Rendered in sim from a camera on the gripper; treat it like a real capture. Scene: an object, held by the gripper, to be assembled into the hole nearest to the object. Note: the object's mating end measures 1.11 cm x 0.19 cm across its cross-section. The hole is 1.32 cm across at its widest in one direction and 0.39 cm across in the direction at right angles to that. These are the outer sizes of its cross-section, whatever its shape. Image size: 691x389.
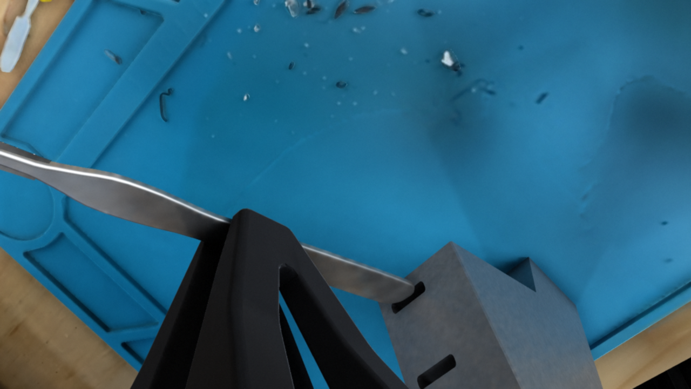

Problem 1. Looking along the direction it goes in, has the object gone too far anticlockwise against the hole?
No
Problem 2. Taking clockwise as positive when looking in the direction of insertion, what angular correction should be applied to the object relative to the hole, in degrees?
-3°
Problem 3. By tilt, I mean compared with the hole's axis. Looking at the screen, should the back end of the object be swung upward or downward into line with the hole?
upward
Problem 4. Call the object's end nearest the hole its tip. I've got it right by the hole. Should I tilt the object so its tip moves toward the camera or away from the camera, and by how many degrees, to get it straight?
Tip toward the camera, 9°
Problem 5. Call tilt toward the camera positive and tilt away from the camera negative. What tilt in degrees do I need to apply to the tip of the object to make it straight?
+9°
